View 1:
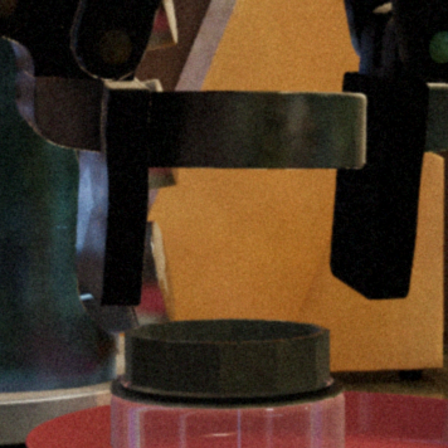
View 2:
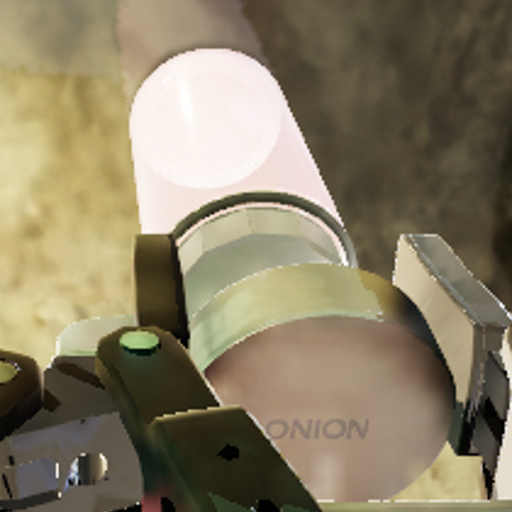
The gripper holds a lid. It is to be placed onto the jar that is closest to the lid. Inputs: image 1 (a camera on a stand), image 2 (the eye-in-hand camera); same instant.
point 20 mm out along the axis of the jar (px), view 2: (280, 380)
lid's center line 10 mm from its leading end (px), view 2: (312, 415)
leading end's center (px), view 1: (240, 166)
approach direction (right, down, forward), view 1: [0.02, 0.99, 0.10]

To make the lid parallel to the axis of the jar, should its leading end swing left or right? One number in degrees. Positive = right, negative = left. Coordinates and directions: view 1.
1
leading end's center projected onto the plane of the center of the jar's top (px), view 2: (267, 269)
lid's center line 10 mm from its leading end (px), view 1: (240, 109)
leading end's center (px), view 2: (300, 372)

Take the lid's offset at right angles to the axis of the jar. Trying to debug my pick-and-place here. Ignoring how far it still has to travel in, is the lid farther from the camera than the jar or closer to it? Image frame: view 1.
Closer

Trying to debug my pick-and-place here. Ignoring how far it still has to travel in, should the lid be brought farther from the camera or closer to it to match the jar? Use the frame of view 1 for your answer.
Farther
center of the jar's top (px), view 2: (261, 313)
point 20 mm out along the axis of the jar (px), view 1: (224, 221)
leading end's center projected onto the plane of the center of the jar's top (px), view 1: (241, 336)

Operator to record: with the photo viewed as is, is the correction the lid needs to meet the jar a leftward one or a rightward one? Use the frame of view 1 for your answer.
Leftward
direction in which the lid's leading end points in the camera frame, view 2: [-0.05, -0.51, 0.86]
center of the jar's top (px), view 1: (226, 330)

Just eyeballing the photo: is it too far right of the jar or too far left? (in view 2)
It's too far right.

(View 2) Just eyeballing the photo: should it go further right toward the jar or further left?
It should go further left.
